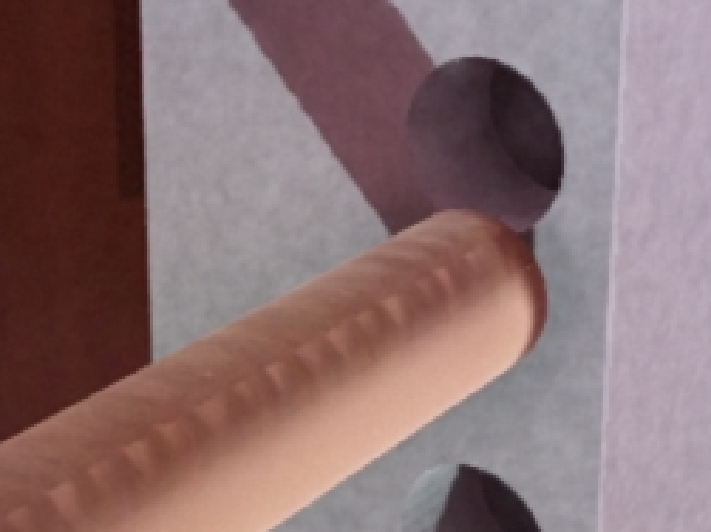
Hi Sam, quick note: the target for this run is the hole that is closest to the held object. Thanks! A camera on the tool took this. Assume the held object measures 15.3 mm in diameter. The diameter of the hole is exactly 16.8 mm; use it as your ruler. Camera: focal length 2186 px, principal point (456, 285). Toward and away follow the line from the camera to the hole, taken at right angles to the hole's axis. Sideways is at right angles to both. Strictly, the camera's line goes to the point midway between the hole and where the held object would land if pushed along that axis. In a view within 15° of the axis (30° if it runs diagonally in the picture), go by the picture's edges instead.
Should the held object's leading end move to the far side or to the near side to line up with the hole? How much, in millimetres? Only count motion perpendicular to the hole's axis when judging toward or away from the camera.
5.1 mm to the near side
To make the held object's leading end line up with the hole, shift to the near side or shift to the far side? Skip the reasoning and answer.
near side
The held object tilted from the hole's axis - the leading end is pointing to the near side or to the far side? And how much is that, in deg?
1.9° to the far side
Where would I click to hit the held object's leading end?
(472, 290)
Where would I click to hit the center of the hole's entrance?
(483, 147)
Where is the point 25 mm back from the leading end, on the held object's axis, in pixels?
(320, 381)
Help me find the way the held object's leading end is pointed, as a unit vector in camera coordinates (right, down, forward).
[0.50, -0.30, 0.81]
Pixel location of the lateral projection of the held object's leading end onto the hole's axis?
(456, 160)
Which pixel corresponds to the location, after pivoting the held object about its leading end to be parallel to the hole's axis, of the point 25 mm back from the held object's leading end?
(311, 381)
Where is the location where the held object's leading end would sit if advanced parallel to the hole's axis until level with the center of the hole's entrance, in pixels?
(499, 275)
